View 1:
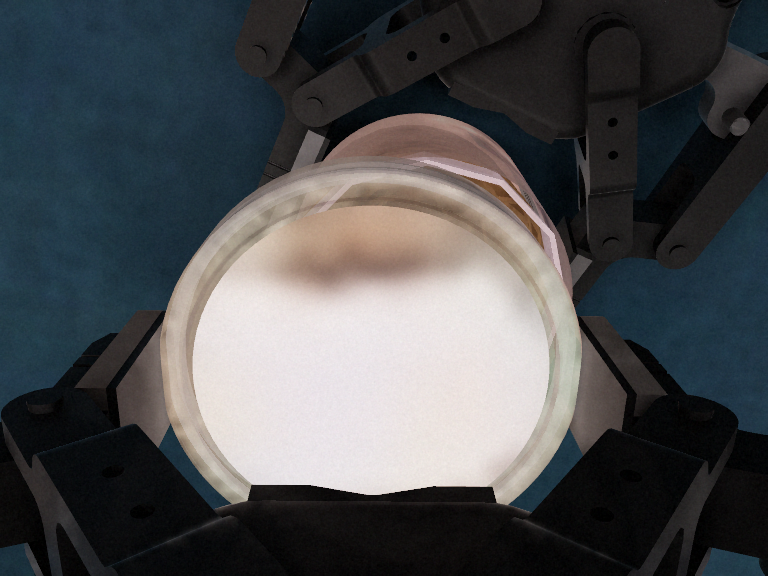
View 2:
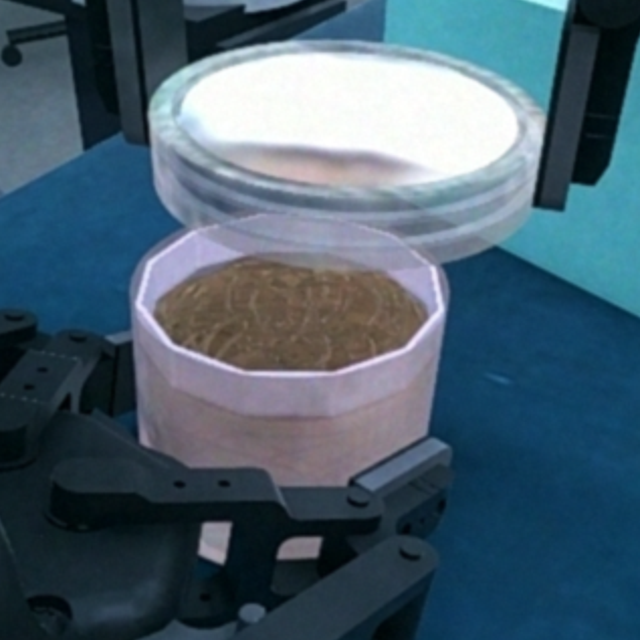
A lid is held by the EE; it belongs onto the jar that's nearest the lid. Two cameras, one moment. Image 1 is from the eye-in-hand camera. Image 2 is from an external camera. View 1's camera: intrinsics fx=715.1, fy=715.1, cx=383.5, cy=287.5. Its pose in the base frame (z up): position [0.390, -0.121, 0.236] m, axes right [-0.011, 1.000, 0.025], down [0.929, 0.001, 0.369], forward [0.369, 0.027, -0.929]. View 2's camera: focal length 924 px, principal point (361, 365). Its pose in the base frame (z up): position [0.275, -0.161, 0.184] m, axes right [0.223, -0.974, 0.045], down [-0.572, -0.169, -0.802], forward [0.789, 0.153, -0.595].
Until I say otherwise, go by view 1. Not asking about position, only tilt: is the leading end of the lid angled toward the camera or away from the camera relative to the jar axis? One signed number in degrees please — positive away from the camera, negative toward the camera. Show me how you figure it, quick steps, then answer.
Leading end at (371, 348)
10 mm back along its center line: (371, 370)
If it were straight, that would be at (372, 370)
The difference has a component of 0.8 px toward the camera
At about 4.38 px/mm, that's 0.8 / 4.38 = 0.2 mm
Its rear end leans asin(0.2 / 10) = 1° that way, so its leading end points away from the camera
Answer: 1
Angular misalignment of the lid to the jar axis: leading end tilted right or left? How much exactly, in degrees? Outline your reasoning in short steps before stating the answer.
Leading end at (371, 348)
10 mm back along its center line: (371, 370)
If it were straight, that would be at (372, 370)
The difference has a component of 0.4 px left
At about 4.93 px/mm, that's 0.4 / 4.93 = 0.1 mm
Its rear end leans asin(0.1 / 10) = 1° that way, so its leading end points right
Answer: Right, 1°
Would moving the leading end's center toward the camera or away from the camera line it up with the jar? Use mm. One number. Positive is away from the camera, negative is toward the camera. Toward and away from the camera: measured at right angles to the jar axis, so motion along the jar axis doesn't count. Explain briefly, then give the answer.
View 1: leading end at (371, 348), jar at (418, 304)
View 2: leading end at (347, 170), jar at (296, 285)
Let g be the gap along the axis, d the offset away from view 1's camera, and s the offset to the right in view 1
s ≈ -12.2 mm
In view 1 it looks 7.7 mm out along the axis: 0.4 g + 0.92 d + 0.08 s = 7.7
In view 2 it looks 25.2 mm out along the axis: 0.85 g + 0.52 d + 0.09 s = 25.2
Solving: g = 34.3 mm, d = -5.5 mm
Answer: 5.5
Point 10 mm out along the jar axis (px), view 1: (421, 319)
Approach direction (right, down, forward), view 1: [-0.02, -0.37, 0.93]
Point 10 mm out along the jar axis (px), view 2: (296, 250)
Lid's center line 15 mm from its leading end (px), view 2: (350, 105)
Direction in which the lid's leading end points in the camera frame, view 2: [-0.05, 0.79, 0.61]
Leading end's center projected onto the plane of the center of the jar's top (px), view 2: (342, 301)
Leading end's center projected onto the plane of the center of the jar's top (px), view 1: (370, 289)
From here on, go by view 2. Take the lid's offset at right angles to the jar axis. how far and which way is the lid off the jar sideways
11.3 mm right
